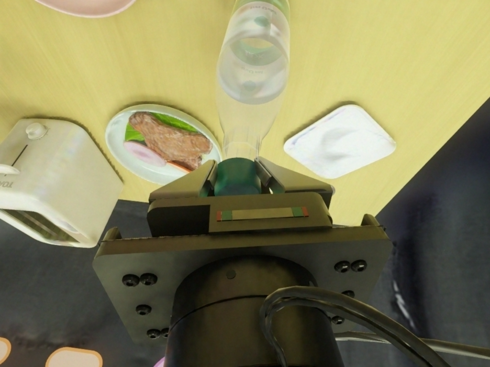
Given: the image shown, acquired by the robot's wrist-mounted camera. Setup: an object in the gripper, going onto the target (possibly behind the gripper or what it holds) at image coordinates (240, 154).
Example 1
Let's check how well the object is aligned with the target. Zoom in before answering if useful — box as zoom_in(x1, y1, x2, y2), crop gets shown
zoom_in(180, 120, 280, 220)
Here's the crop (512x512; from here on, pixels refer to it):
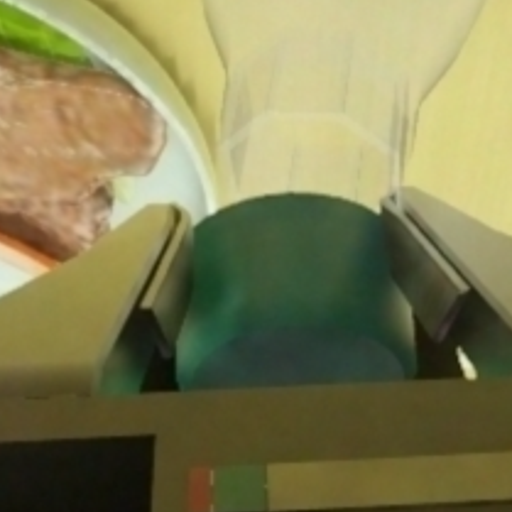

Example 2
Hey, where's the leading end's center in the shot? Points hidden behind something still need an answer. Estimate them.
(292, 271)

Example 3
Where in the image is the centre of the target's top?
(311, 175)

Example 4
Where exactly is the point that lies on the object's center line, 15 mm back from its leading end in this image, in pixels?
(296, 363)

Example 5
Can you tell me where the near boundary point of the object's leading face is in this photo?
(303, 191)

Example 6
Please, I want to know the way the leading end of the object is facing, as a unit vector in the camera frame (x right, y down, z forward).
[-0.05, -0.81, 0.59]

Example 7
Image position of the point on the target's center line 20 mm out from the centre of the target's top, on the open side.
(293, 298)

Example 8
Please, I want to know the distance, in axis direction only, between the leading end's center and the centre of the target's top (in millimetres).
7.8 mm

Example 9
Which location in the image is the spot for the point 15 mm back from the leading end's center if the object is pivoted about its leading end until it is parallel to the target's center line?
(278, 364)

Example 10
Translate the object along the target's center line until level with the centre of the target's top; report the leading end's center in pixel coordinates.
(299, 226)

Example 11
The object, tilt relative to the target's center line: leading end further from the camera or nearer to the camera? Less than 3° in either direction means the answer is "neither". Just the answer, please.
neither

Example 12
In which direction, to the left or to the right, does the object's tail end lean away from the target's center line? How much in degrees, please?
right, 8.7°

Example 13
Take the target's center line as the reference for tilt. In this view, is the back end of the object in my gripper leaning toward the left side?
No

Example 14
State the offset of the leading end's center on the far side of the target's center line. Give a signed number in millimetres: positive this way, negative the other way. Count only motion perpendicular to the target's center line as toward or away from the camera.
10.8

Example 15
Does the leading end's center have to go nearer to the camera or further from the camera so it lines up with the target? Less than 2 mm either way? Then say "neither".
nearer
